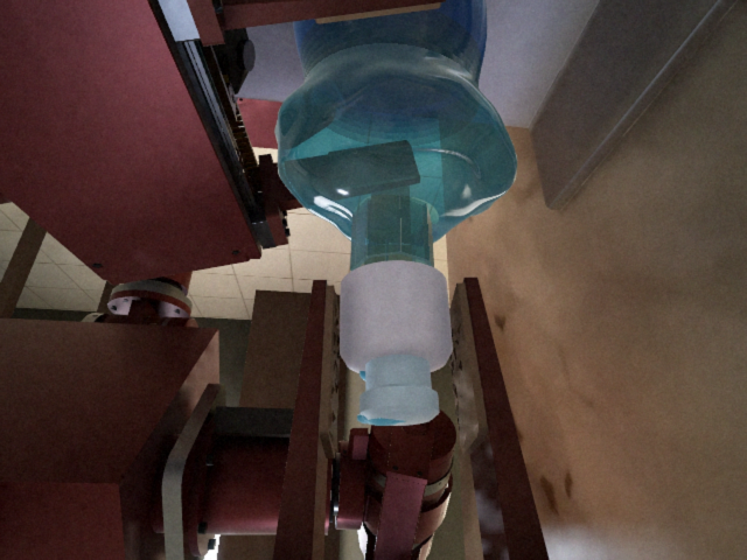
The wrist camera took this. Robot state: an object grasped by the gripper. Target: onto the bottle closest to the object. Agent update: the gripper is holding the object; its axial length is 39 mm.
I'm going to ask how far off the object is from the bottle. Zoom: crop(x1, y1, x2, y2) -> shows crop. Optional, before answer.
crop(250, 160, 500, 410)
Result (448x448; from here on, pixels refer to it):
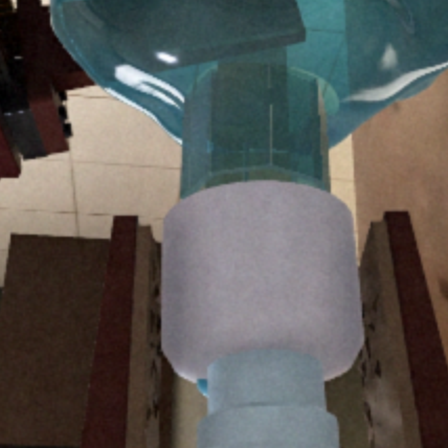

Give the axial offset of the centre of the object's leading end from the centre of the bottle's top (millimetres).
5.4 mm

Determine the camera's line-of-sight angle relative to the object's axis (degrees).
63.4°

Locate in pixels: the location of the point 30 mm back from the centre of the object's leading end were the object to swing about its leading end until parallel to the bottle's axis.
[259, 412]

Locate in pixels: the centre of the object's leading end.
[257, 228]

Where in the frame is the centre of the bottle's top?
[256, 203]

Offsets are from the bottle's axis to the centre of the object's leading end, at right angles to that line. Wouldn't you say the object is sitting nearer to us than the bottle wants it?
Yes

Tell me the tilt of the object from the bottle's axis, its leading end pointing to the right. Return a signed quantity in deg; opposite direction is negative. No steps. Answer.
-1.4

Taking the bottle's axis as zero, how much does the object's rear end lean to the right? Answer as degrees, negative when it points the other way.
1.4

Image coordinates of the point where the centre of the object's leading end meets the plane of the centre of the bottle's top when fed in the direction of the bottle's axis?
[257, 199]

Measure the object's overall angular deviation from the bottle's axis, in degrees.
1.5°
